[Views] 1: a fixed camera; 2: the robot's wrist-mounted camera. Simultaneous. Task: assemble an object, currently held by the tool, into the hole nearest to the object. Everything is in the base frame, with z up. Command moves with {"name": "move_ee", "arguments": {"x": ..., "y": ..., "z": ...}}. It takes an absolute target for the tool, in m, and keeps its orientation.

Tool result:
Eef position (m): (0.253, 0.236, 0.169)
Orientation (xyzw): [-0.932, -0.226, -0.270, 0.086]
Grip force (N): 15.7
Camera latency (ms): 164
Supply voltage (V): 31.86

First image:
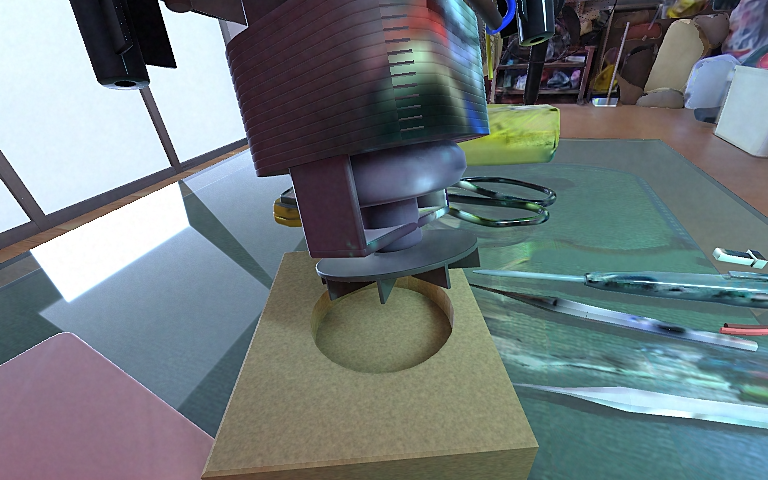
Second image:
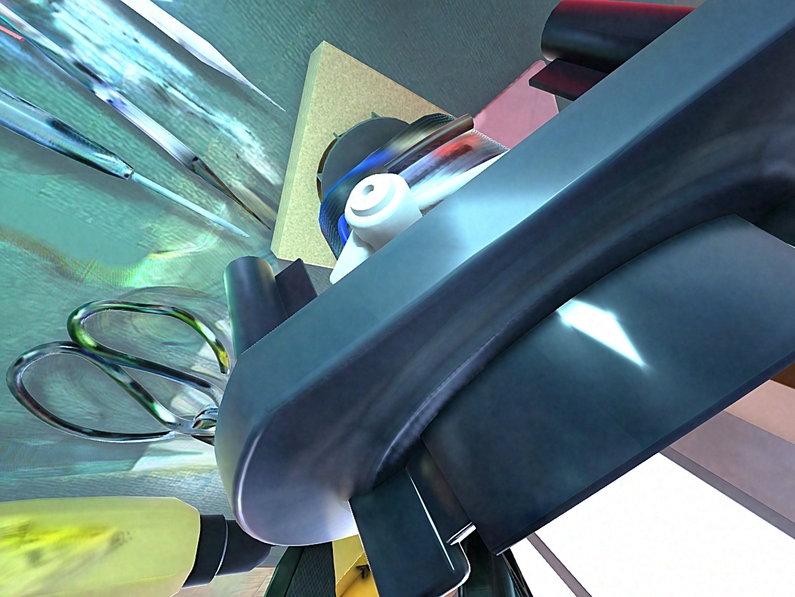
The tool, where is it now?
(0.253, 0.236, 0.169)
